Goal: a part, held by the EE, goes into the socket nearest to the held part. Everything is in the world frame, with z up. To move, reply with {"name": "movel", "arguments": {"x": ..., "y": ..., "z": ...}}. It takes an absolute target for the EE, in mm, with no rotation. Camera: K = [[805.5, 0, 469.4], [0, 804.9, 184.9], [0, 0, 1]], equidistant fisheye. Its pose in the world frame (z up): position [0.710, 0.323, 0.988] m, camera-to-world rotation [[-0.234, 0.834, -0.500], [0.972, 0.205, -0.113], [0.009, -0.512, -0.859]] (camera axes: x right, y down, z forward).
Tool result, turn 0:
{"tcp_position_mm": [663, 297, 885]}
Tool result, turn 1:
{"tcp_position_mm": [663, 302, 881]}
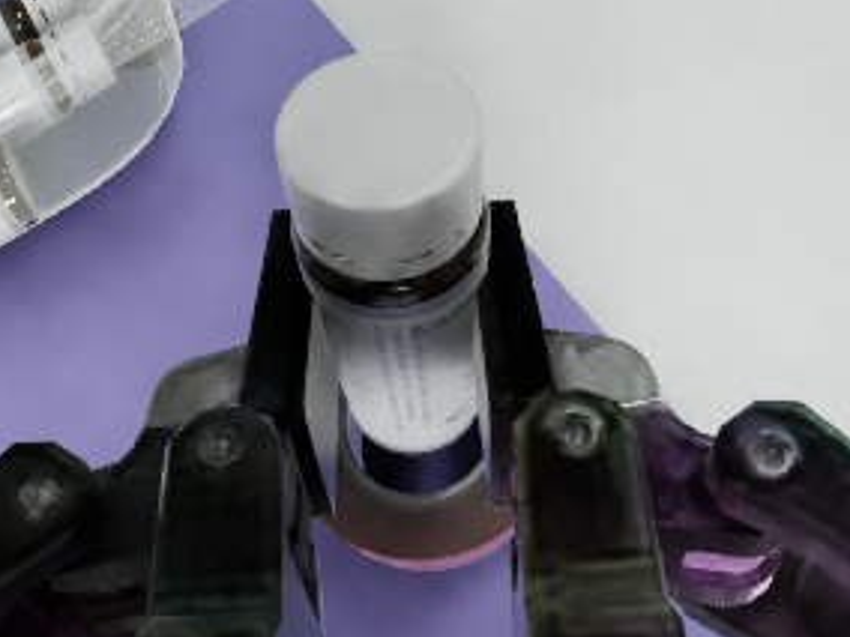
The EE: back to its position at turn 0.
{"name": "movel", "arguments": {"x": 663, "y": 297, "z": 885}}
